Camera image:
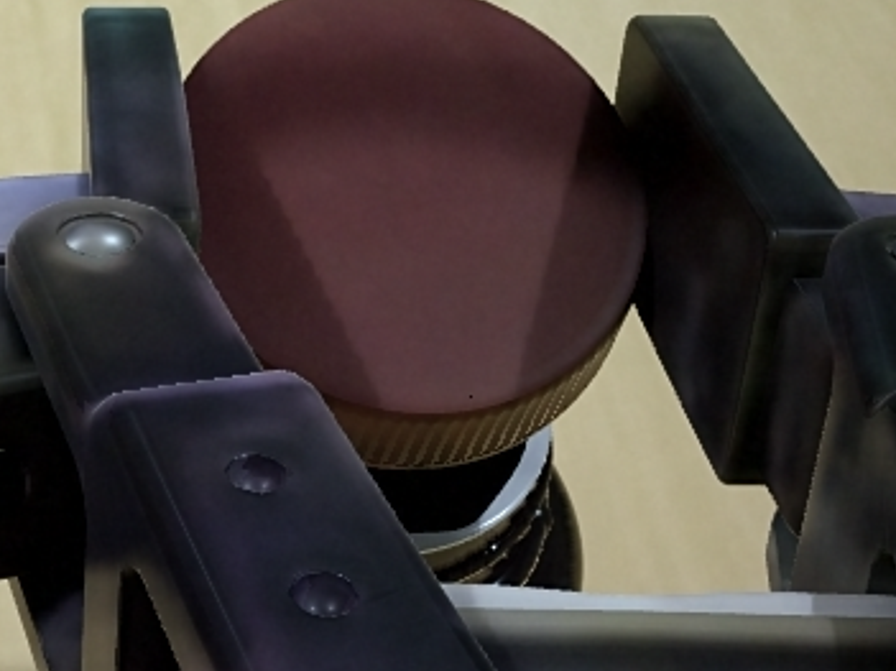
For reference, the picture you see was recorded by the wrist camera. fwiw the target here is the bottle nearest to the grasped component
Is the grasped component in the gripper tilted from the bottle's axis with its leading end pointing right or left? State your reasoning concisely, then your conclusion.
Leading end at (381, 237)
10 mm back along its center line: (401, 185)
If it were straight, that would be at (390, 156)
The difference has a component of 13.7 px right
At about 12.33 px/mm, that's 13.7 / 12.33 = 1.1 mm
Its upper end leans asin(1.1 / 10) = 6° that way, so its leading end points left
Final answer: Left
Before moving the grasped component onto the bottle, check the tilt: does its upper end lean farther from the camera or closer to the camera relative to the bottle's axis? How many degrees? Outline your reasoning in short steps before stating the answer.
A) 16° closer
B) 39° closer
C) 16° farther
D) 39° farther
Leading end at (381, 237)
10 mm back along its center line: (401, 185)
If it were straight, that would be at (390, 156)
The difference has a component of 24.0 px closer to the camera
At about 8.58 px/mm, that's 24.0 / 8.58 = 2.8 mm
Its upper end leans asin(2.8 / 10) = 16° that way, so its leading end points farther from the camera
Final answer: A
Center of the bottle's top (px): (366, 395)
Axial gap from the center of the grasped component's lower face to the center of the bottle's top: 25.6 mm
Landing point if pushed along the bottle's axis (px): (360, 419)
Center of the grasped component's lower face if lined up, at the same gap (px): (387, 214)
